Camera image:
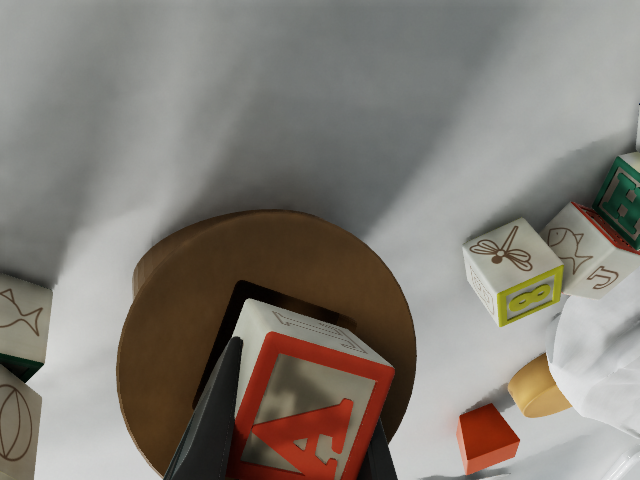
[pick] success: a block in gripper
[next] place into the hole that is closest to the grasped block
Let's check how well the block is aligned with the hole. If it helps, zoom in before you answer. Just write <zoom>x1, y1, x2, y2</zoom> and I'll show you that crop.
<zoom>80, 180, 380, 480</zoom>
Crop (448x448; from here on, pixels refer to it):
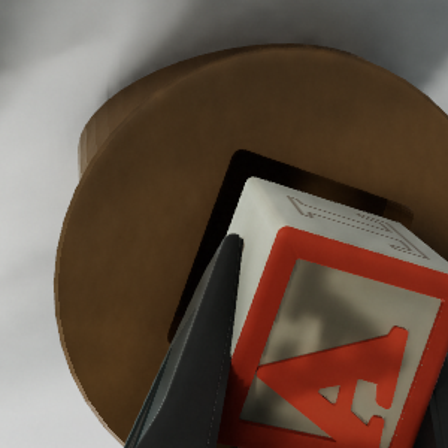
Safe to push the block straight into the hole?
Not yet. Tilt the block's tail end 3.2° left and 5.9° up in the image, pivoting on its leading end. Then push it straight in.
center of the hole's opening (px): (295, 273)
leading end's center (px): (298, 280)
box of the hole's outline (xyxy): [163, 146, 416, 395]
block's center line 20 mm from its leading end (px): (327, 326)
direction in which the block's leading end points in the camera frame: [-0.29, -0.10, 0.95]
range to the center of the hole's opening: 13.6 cm
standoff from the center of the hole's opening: 0.48 cm
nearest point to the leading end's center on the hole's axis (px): (299, 280)
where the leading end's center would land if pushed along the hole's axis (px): (294, 273)
